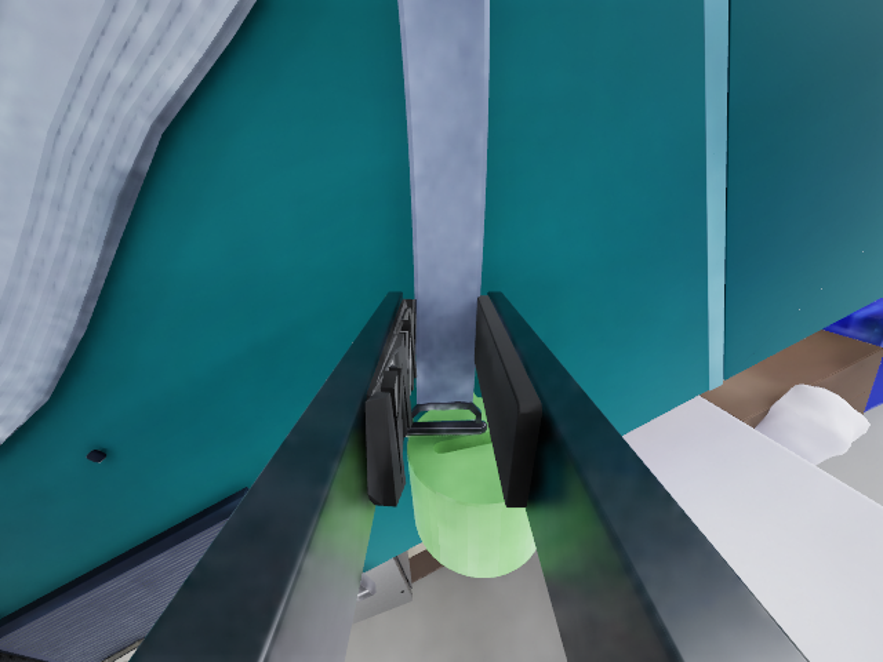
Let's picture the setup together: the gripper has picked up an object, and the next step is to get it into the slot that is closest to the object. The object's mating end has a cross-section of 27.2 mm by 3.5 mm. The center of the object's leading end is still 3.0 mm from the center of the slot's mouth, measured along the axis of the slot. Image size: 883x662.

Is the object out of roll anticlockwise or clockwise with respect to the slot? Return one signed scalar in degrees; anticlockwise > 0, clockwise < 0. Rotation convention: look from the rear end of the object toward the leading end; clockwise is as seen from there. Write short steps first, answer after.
Across its leading end, its midline runs from (401,435) to (486,433)
Matched to the slot, that would run from (401,442) to (484,426)
So it's rolled about 13° clockwise
Final answer: -13
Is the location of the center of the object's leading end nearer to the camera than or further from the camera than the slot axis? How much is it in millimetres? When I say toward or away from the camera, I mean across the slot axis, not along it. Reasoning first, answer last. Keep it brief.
Leading end at (443,434), slot at (477,439)
Gap along the axis ≈ 3.0 mm
Pushed straight in, it lands at (444,441)
Its miss has a component of 1.6 px nearer to the camera
Scale that way ≈ 2.31 px/mm
Offset = 1.6 / 2.31 = 0.7 mm
Final answer: nearer, 0.7 mm
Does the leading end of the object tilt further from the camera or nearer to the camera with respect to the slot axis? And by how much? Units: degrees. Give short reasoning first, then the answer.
Leading end at (443,434)
50 mm back along its center line: (436,278)
If it were straight, that would be at (435,279)
The difference has a component of 0.7 px further from the camera
At about 1.08 px/mm, that's 0.7 / 1.08 = 0.6 mm
Its rear end leans asin(0.6 / 50) = 1° that way, so its leading end points nearer to the camera
Final answer: nearer, 1°
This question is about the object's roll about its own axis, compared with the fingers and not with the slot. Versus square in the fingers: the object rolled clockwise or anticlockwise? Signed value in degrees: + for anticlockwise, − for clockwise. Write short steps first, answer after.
Across its leading end, its midline runs from (401,435) to (486,433)
Square in the fingers, that would run from (401,435) to (486,432)
So it's rolled about 1° clockwise
Final answer: -1
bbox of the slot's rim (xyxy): [434, 427, 519, 453]
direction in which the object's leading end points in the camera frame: [0.04, 0.91, 0.40]
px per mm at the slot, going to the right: 3.1
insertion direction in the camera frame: [0.04, 0.91, 0.41]
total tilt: 1°
